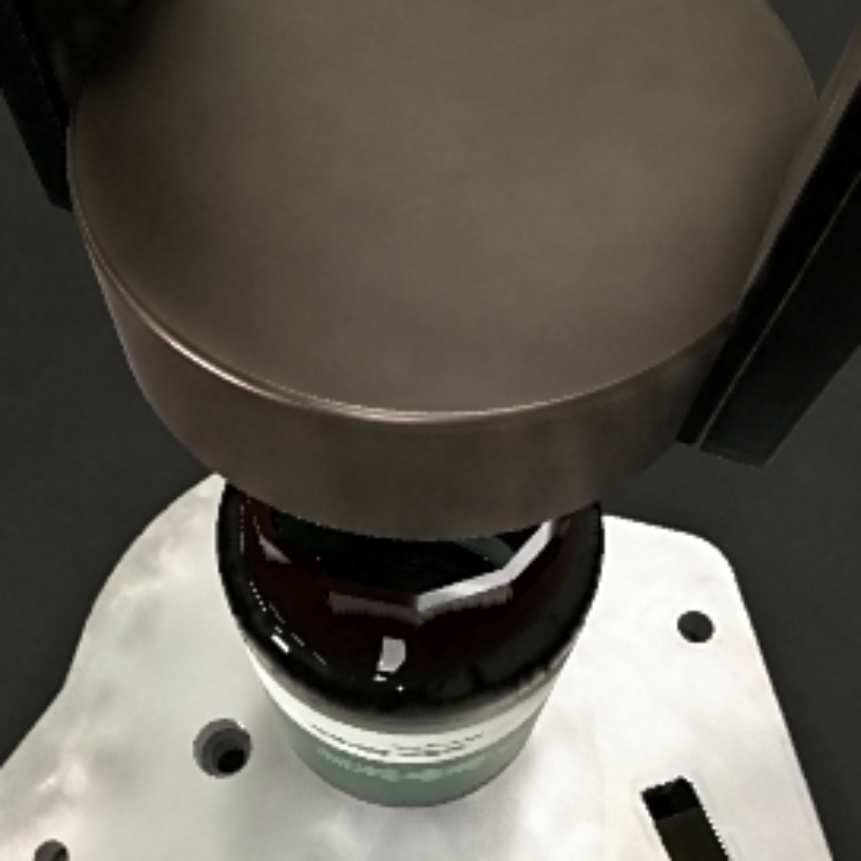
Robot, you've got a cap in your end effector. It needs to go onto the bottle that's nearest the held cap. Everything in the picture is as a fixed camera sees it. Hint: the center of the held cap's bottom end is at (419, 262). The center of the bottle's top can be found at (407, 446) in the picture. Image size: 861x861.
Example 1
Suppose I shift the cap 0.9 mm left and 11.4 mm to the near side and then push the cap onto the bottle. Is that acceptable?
Not yet. That move goes the wrong way. Move the cap 0.9 mm left and 11.4 mm to the far side. Then slide it straight on.
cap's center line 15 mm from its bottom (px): (429, 134)
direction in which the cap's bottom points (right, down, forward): [0.07, 0.44, 0.90]
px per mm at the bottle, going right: 7.2
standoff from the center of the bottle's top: 54.9 mm
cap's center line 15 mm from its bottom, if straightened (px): (422, 135)
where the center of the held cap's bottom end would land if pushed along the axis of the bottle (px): (412, 519)
